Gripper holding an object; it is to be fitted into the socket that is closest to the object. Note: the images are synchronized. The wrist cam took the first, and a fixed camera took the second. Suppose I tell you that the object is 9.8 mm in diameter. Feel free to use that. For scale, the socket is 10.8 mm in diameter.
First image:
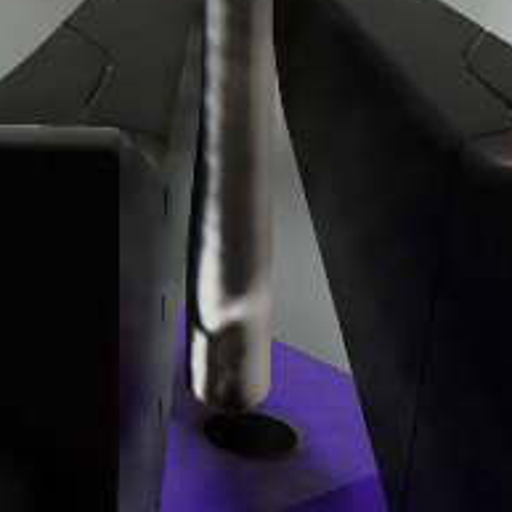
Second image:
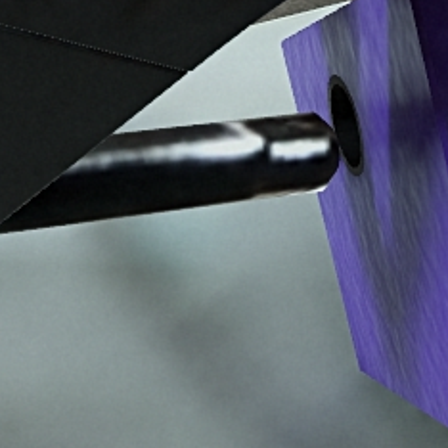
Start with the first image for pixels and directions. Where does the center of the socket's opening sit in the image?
[249, 432]
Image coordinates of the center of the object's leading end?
[226, 399]
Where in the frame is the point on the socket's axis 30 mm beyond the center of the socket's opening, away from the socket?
[253, 156]
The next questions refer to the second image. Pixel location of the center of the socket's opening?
[345, 126]
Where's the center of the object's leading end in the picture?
[330, 149]
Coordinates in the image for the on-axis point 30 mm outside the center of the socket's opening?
[114, 185]
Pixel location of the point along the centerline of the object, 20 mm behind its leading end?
[176, 168]
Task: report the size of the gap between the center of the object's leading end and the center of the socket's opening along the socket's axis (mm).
3
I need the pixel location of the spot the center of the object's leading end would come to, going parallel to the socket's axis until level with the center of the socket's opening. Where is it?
[352, 144]
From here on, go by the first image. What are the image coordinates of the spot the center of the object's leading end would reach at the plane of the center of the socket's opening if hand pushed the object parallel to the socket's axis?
[226, 427]
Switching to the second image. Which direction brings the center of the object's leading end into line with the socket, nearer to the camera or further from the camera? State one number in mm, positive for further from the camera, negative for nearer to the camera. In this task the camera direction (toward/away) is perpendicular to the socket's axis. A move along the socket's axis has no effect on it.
+1
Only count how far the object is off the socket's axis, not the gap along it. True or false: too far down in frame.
True
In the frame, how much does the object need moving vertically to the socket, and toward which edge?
2 mm, toward the top edge
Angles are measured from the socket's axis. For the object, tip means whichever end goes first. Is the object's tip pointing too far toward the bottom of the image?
Yes
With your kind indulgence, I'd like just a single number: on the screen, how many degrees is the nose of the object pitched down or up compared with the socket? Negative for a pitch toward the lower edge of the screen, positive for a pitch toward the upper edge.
-7°
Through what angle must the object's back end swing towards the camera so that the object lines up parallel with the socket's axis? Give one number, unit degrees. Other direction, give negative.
-7
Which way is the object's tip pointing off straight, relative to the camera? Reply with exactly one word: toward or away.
away
